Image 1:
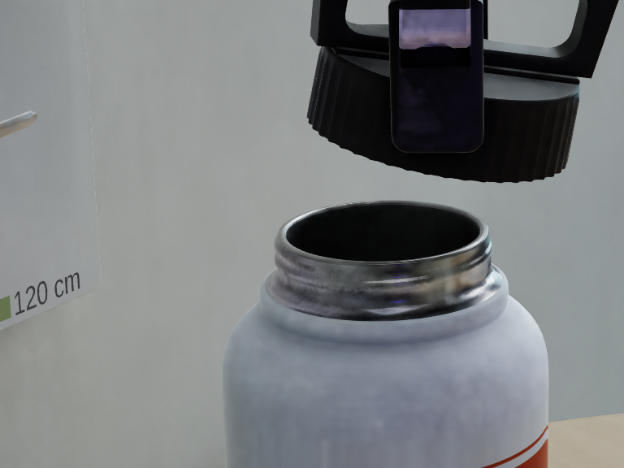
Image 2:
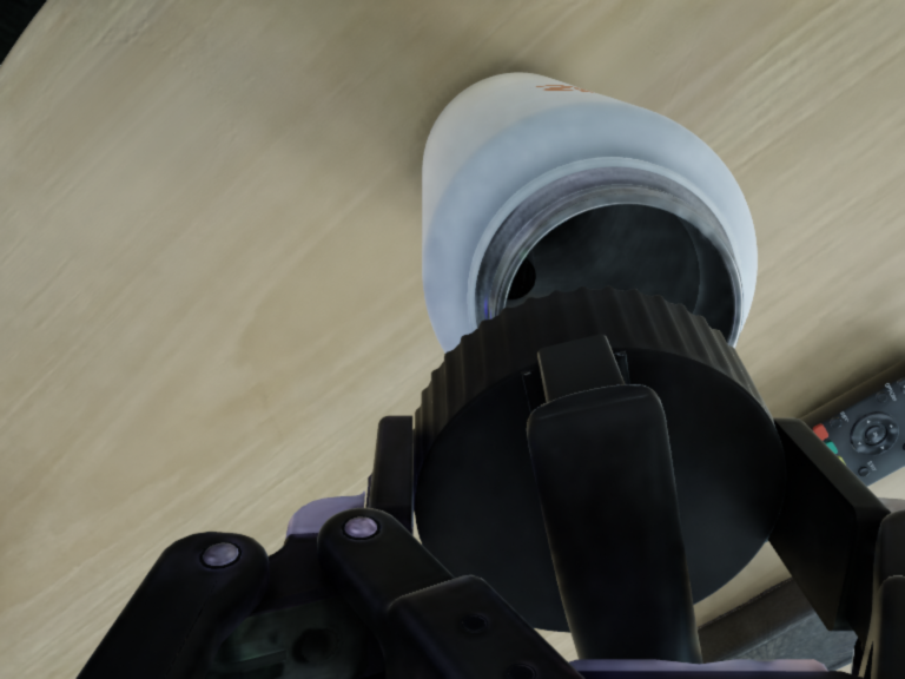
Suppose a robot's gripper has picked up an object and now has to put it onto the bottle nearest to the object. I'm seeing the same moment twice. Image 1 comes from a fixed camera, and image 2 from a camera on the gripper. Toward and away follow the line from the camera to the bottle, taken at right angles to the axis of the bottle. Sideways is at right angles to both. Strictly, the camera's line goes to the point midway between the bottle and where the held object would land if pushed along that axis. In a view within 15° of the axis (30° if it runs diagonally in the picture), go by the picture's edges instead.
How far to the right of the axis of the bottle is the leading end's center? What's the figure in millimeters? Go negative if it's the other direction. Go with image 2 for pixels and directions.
-19.0

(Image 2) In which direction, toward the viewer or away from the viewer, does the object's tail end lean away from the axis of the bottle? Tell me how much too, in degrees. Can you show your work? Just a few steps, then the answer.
Leading end at (581, 436)
50 mm back along its center line: (633, 637)
If it were straight, that would be at (643, 586)
The difference has a component of 45.6 px away from the viewer
At about 5.54 px/mm, that's 45.6 / 5.54 = 8.2 mm
Its tail end leans asin(8.2 / 50) = 9° that way, so its leading end points toward the viewer
Final answer: Away, 9°

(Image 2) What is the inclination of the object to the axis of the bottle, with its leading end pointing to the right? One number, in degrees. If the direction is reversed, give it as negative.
6

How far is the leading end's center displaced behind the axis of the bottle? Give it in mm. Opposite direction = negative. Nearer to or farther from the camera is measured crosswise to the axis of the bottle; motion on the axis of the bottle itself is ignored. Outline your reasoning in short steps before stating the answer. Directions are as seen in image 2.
Image 2: leading end at (581, 436), bottle at (619, 319)
Image 1: leading end at (436, 139), bottle at (382, 229)
Let g be the gap along the axis, d the offset away from image 2's camera, and s the offset to the right in image 2
s ≈ -19.0 mm
In image 2 it looks 15.2 mm out along the axis: 0.38 g + 0.92 d + 0.12 s = 15.2
In image 1 it looks 23.3 mm out along the axis: 0.95 g + 0.13 d + 0.27 s = 23.3
Solving: g = 29.0 mm, d = 7.0 mm
Final answer: 7.0
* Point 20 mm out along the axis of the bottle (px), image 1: (381, 158)
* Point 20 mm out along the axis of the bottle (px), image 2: (641, 349)
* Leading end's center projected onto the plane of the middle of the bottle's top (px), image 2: (559, 381)
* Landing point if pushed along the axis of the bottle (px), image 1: (437, 244)
